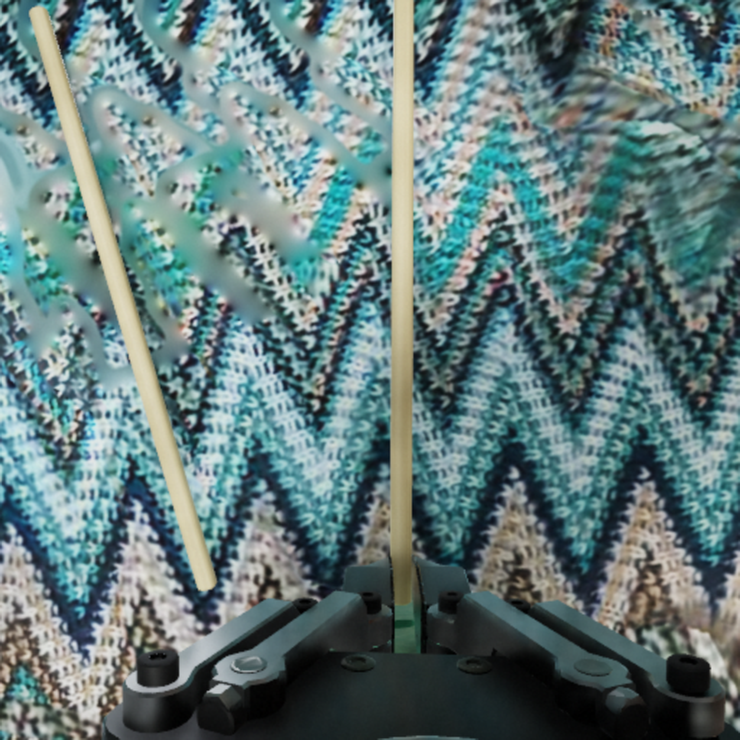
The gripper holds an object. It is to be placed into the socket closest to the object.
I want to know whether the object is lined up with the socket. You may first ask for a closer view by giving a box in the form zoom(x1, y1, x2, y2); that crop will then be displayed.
zoom(320, 510, 480, 670)
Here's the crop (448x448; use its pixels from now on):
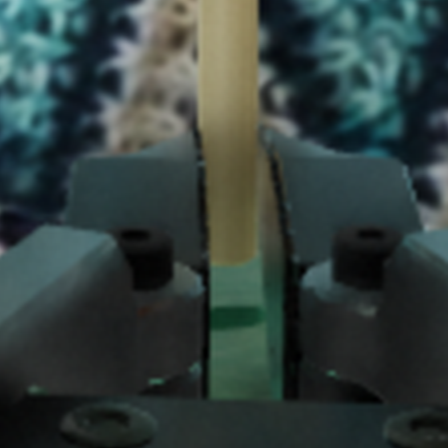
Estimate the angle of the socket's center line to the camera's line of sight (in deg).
71.8°
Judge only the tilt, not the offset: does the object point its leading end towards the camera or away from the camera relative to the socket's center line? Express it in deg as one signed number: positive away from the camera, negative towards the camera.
-3.3
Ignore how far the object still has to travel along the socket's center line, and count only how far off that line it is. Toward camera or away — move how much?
3 mm toward the camera.
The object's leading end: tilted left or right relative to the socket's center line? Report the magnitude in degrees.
Left, 4.8°
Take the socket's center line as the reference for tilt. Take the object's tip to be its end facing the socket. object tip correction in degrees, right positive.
4.8
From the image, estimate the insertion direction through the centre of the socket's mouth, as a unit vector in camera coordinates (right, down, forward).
[0.08, 1.00, 0.00]
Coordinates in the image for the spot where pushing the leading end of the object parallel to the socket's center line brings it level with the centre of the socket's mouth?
(230, 307)
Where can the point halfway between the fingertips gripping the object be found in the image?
(226, 143)
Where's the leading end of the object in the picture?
(226, 262)
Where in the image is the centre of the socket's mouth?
(230, 317)
